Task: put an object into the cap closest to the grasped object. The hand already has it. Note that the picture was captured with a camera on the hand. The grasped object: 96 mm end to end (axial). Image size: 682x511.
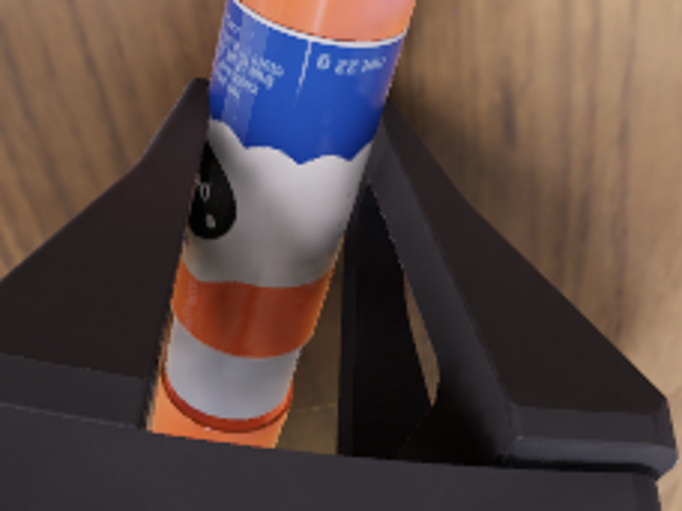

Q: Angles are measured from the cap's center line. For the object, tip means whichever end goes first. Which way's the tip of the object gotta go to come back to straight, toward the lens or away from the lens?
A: Away
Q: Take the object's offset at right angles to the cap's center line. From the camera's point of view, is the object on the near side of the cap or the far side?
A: The near side.
